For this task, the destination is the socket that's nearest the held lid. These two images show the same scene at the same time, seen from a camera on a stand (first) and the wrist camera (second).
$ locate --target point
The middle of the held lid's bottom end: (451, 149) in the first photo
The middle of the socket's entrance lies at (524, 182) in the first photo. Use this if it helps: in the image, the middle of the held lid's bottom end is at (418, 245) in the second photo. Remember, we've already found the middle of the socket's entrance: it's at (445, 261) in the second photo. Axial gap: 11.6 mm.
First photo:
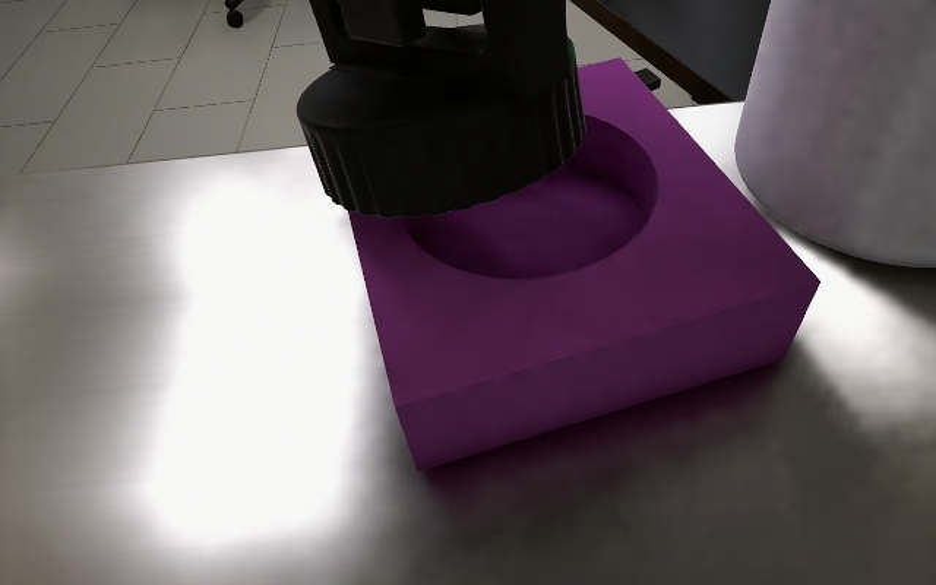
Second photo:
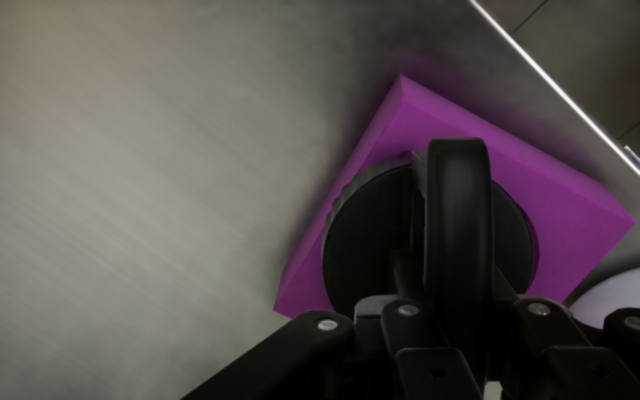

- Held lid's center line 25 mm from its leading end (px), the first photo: (428, 52)
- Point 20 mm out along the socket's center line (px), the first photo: (521, 119)
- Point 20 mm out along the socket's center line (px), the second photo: (451, 292)
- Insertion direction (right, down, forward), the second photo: [0.08, -0.45, 0.89]
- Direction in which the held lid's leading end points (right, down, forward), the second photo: [0.01, -0.24, 0.97]
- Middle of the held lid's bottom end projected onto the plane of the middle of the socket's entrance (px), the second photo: (415, 229)
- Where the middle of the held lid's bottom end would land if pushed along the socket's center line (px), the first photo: (456, 183)
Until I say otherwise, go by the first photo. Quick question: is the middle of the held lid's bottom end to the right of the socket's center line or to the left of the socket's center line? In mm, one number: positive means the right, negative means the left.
-18.3
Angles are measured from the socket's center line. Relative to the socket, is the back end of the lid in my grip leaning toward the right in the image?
No
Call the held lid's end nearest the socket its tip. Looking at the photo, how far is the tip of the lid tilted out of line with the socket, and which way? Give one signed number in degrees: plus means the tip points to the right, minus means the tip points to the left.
5.7°
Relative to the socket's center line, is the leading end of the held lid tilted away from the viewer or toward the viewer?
Toward
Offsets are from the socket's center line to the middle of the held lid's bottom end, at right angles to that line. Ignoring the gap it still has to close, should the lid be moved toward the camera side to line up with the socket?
Yes
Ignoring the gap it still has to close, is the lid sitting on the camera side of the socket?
No
